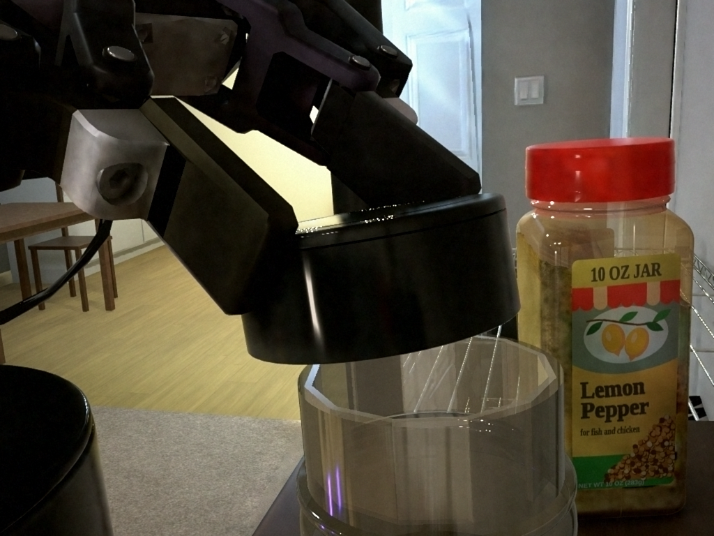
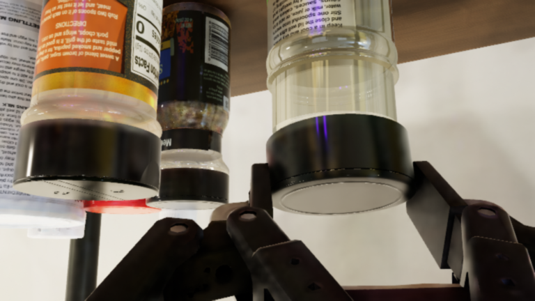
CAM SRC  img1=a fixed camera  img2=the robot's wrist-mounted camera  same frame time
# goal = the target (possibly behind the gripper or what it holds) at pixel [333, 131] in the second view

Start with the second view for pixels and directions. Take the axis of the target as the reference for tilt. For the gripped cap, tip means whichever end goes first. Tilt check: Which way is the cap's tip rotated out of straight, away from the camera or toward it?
The tip is rotated 7° away from the camera.
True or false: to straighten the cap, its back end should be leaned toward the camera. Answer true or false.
false
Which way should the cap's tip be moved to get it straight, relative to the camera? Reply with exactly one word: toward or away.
toward
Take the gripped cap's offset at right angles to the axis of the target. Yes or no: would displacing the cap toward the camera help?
No
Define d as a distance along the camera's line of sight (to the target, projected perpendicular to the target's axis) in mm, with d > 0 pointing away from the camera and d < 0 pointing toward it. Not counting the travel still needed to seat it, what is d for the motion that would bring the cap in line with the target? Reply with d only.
9.7
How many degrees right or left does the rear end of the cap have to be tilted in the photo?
2° left.
